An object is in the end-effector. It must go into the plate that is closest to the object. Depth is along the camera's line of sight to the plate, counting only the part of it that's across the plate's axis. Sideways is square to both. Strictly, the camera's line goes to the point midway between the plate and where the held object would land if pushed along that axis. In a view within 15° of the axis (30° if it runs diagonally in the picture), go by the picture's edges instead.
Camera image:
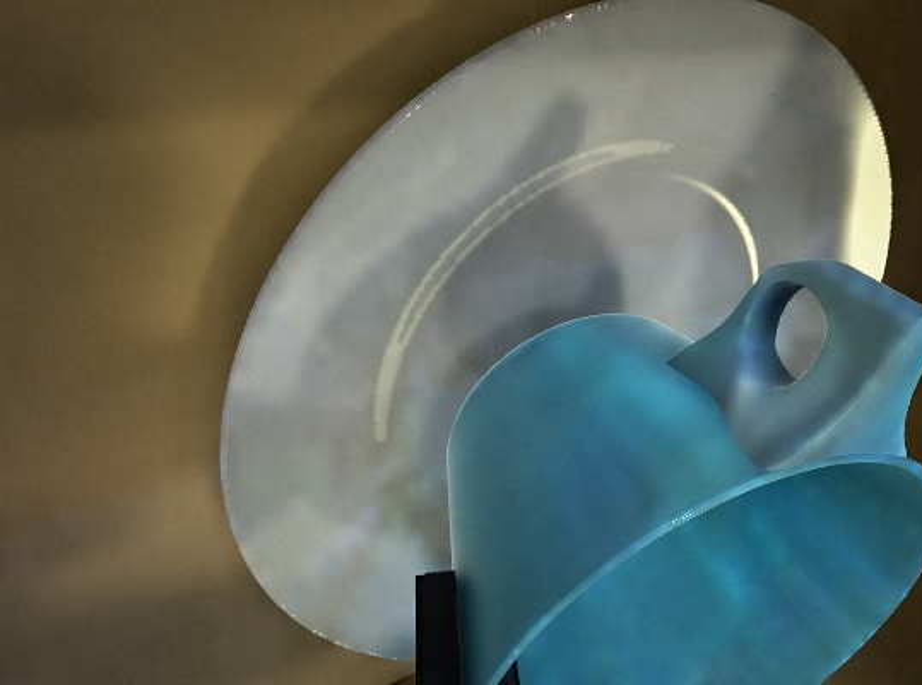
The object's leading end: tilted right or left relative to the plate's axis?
right
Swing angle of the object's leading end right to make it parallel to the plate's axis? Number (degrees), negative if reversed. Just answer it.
-6.4
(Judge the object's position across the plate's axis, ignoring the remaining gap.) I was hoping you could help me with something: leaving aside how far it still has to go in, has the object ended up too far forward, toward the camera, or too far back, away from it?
forward
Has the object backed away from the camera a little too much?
No
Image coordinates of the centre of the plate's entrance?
(617, 412)
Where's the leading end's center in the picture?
(574, 423)
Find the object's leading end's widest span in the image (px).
265 px
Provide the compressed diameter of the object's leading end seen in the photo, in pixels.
175 px
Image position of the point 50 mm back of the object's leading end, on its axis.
(678, 585)
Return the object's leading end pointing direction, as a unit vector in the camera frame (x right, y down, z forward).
[-0.39, -0.56, 0.73]
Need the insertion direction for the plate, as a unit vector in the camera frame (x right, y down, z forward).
[-0.48, -0.49, 0.73]
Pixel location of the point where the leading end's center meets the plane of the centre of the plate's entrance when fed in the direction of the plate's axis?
(547, 393)
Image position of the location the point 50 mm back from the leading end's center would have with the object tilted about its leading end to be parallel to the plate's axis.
(701, 568)
